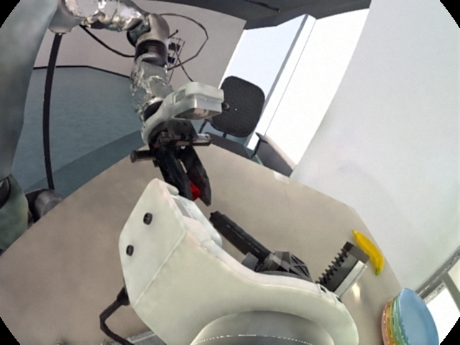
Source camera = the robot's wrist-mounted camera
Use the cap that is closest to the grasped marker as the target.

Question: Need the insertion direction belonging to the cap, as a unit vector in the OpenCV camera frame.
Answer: [-0.67, -0.57, 0.48]
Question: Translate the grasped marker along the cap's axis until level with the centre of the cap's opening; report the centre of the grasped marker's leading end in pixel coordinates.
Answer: (194, 195)
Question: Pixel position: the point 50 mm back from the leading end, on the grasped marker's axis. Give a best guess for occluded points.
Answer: (247, 244)
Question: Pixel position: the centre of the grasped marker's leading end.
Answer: (210, 212)
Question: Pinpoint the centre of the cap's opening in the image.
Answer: (193, 196)
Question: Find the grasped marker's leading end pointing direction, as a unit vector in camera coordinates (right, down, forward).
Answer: [-0.72, -0.52, 0.46]
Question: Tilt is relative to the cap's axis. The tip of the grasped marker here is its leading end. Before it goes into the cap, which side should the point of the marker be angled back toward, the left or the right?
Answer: It should be angled back toward the right.
